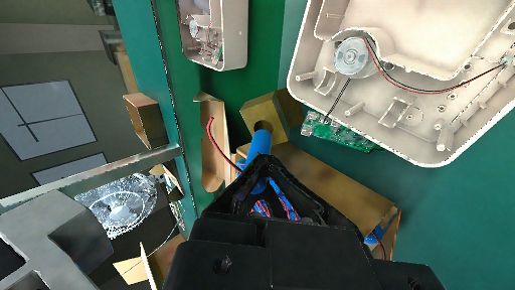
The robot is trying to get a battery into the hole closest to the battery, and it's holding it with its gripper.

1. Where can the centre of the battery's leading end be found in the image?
[262, 137]
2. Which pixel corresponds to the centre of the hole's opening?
[263, 129]
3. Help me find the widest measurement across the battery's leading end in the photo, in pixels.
19 px
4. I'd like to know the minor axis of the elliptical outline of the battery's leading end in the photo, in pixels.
16 px
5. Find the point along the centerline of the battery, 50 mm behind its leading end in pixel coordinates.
[255, 170]
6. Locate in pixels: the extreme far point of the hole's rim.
[260, 137]
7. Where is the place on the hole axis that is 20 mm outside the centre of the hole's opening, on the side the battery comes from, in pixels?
[260, 139]
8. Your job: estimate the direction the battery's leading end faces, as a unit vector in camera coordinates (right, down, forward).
[0.12, -0.53, 0.84]
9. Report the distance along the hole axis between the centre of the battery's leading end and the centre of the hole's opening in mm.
6.5 mm
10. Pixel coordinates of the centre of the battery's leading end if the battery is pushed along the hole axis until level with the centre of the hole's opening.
[263, 134]
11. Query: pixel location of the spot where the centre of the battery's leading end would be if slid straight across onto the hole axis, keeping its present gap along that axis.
[262, 132]
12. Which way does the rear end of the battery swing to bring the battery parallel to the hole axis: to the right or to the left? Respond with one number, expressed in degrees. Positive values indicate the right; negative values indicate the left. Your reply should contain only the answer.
-3
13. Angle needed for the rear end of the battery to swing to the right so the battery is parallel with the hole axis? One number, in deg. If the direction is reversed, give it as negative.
-3
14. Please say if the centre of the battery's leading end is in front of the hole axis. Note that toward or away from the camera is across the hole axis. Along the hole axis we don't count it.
No
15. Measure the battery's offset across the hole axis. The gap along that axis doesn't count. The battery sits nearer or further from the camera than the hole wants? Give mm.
Further, 5.5 mm.
